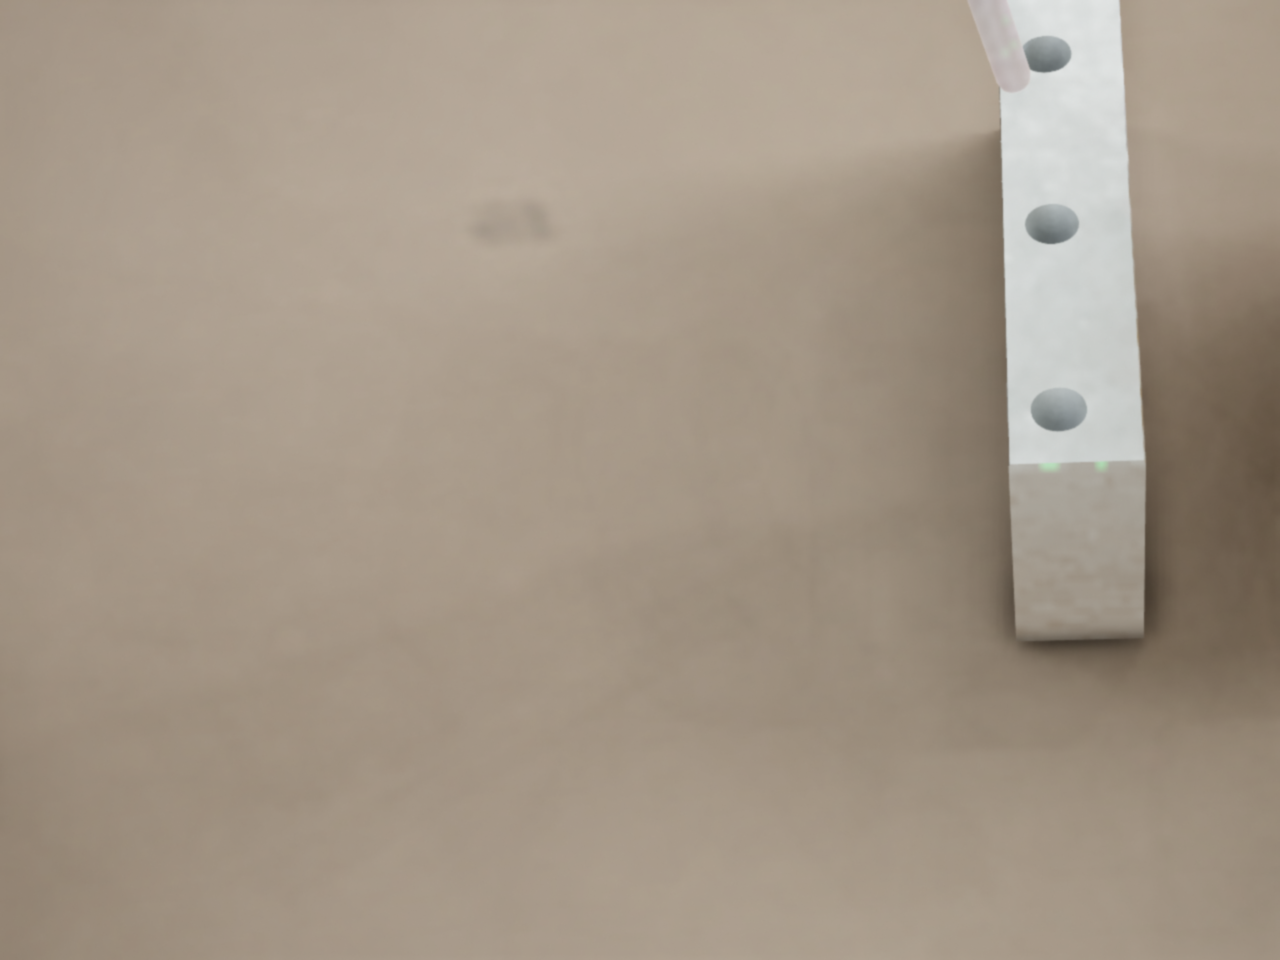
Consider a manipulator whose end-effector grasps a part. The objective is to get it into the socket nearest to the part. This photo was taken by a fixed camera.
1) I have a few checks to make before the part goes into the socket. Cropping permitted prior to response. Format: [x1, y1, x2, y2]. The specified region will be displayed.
[780, 0, 1110, 330]
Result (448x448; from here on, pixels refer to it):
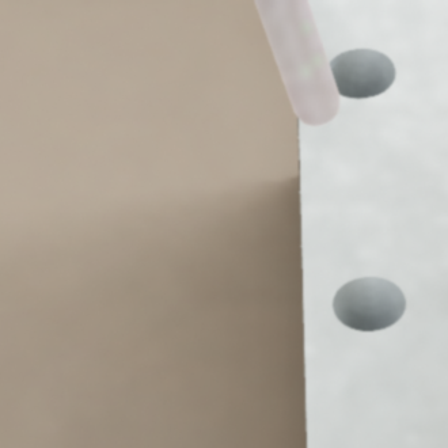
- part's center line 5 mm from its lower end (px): [309, 80]
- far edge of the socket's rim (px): [368, 276]
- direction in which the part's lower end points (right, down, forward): [0.33, 0.66, 0.68]
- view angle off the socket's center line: 42 degrees
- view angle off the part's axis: 51 degrees
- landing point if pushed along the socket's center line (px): [326, 250]
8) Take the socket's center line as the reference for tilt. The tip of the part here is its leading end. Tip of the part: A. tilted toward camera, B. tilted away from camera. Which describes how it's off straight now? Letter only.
A
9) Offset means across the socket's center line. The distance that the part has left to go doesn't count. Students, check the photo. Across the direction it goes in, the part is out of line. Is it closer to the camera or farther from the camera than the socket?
Farther
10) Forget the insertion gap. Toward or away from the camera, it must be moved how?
Toward the camera
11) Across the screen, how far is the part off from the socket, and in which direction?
4 mm to the left
